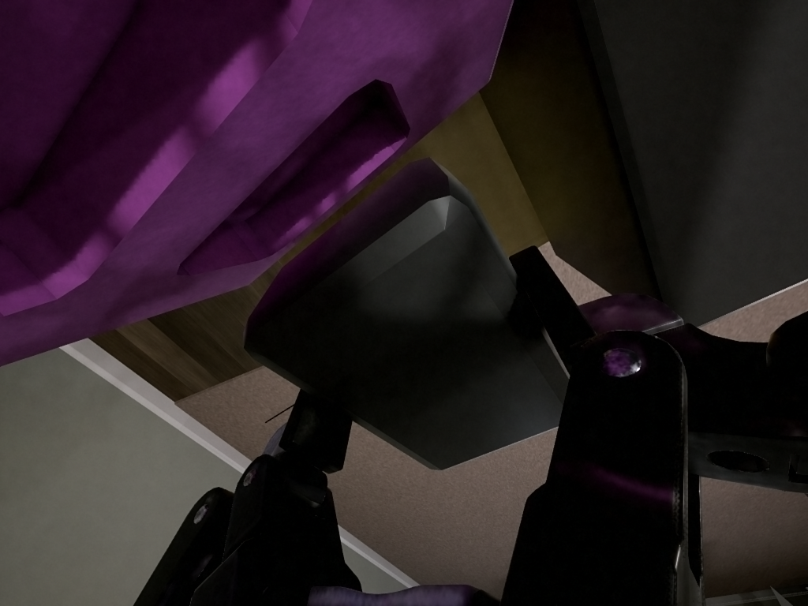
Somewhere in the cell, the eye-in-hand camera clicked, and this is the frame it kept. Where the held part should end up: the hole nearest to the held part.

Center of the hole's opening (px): (305, 199)
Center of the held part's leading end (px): (332, 237)
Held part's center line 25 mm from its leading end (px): (387, 295)
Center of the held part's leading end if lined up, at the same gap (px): (335, 240)
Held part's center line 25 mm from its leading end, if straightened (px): (384, 308)
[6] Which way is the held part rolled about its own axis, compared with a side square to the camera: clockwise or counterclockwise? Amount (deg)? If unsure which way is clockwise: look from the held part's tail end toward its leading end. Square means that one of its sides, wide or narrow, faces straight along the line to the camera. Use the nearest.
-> 22° counterclockwise
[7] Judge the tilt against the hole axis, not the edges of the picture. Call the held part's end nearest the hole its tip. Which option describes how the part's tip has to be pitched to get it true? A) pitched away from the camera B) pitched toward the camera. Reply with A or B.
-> A
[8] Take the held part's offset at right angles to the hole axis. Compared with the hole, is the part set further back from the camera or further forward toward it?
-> Further forward
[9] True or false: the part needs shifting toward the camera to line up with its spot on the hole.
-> False
